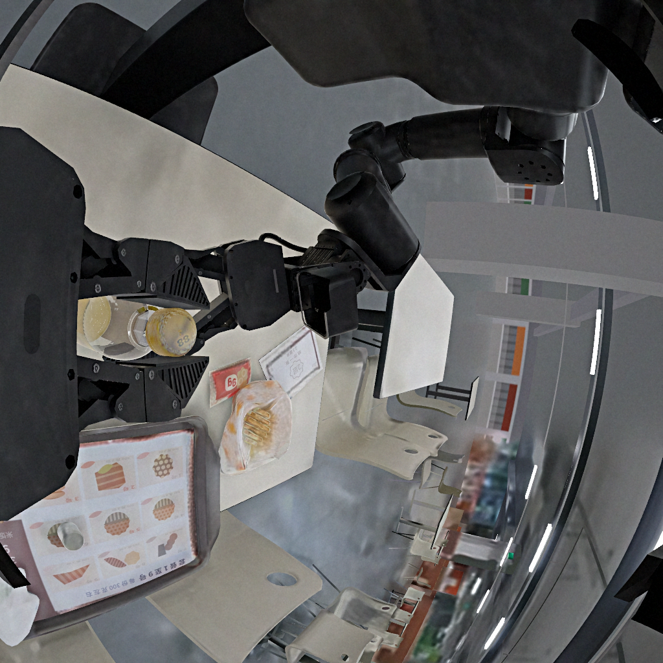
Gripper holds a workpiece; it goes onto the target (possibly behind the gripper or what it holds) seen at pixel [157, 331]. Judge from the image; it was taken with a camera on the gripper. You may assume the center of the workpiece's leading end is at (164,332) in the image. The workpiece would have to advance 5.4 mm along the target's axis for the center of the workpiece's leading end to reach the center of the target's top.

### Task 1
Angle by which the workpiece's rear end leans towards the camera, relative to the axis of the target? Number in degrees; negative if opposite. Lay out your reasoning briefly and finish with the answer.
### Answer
If it were straight, the workpiece would be seen about 31° from end-on
It's seen about 32° from end-on
Its rear end leans 32 - 31 = 1° farther from the camera, so its leading end points closer to the camera
Answer: -1

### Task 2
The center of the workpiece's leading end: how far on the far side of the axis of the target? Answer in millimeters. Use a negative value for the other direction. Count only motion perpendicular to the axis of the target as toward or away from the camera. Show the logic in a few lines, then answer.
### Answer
Leading end at (164,332), target at (157,331)
Gap along the axis ≈ 5.4 mm
Pushed straight on, it lands at (160,331)
Its miss has a component of 2.9 px farther from the camera
Scale that way ≈ 1.26 px/mm
Offset = 2.9 / 1.26 = 2.3 mm
Answer: +2.3

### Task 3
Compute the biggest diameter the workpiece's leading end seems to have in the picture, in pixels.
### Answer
47 px

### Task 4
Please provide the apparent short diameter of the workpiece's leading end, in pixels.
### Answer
38 px

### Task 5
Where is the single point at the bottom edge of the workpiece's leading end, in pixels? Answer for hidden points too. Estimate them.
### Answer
(161,355)

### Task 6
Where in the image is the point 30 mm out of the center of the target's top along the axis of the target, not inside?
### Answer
(182,336)

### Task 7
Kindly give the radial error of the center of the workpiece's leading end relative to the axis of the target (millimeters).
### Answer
2.4 mm
